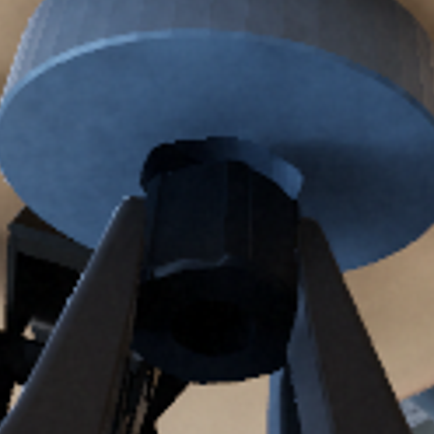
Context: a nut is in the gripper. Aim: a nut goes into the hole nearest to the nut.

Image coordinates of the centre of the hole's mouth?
(219, 182)

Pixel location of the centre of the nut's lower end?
(218, 217)

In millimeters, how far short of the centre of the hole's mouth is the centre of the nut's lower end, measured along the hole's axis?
8 mm

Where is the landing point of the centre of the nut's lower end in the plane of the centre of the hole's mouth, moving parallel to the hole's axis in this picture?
(222, 165)

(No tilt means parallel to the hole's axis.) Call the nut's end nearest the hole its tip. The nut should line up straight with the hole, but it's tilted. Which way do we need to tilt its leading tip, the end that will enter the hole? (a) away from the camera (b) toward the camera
b

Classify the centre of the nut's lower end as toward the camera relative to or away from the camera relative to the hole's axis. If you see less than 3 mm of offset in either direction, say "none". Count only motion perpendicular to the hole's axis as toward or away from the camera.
toward

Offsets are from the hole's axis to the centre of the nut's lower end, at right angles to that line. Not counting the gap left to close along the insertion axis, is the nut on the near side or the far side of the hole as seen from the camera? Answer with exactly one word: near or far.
near
